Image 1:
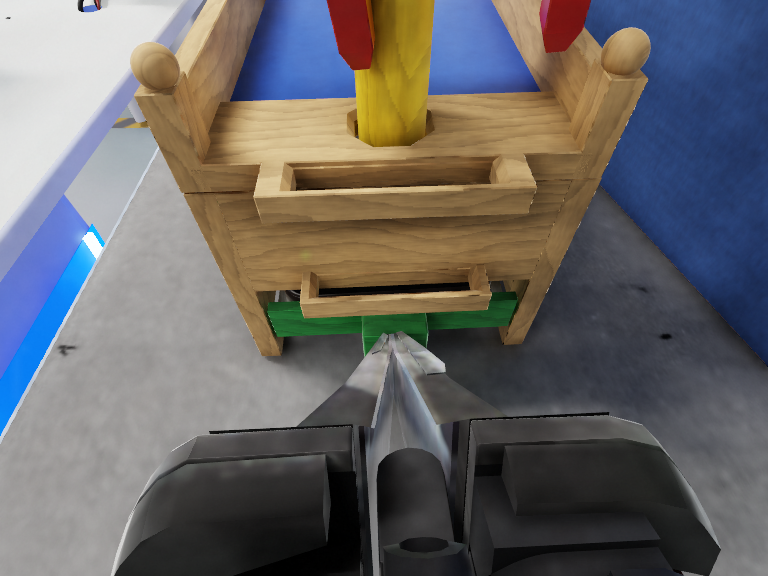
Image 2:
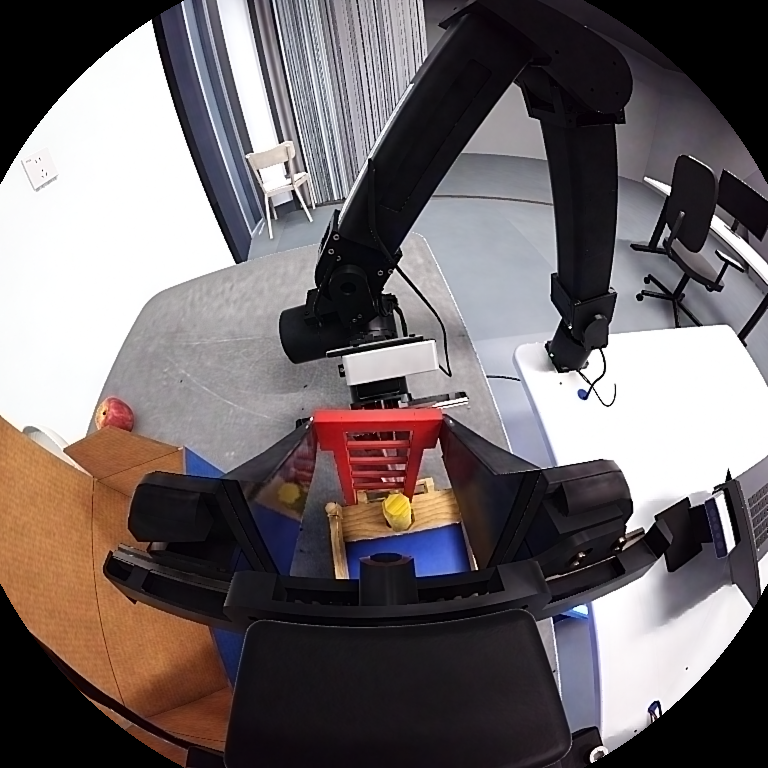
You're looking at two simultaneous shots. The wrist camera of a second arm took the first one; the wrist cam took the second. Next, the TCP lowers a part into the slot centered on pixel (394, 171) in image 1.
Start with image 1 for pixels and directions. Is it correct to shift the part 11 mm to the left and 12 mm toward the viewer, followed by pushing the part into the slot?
Not yet. Tilt the part's top 6 degrees to the right and 10 degrees away from the viewer, pivoting on its lower end. Roll it 6 degrees anticlockwise, as seen from its top. Then make that move, and guide it straight in.
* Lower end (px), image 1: (455,56)
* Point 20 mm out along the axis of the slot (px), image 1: (395,83)
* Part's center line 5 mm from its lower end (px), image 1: (455,32)
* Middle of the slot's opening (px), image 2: (395,492)
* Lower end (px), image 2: (378,502)
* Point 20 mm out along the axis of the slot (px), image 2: (394,486)
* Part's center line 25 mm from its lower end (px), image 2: (378,488)
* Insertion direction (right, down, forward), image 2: [0.09, 0.57, 0.82]
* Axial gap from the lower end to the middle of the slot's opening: 20 mm
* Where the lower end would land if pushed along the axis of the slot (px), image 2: (381,507)
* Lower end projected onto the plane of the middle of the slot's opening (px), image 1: (445,143)

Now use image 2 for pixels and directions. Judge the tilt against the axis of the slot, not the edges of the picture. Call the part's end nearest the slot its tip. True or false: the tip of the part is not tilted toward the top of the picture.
True

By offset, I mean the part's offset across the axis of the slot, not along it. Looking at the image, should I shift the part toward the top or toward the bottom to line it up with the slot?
Shift it toward the top of the image.
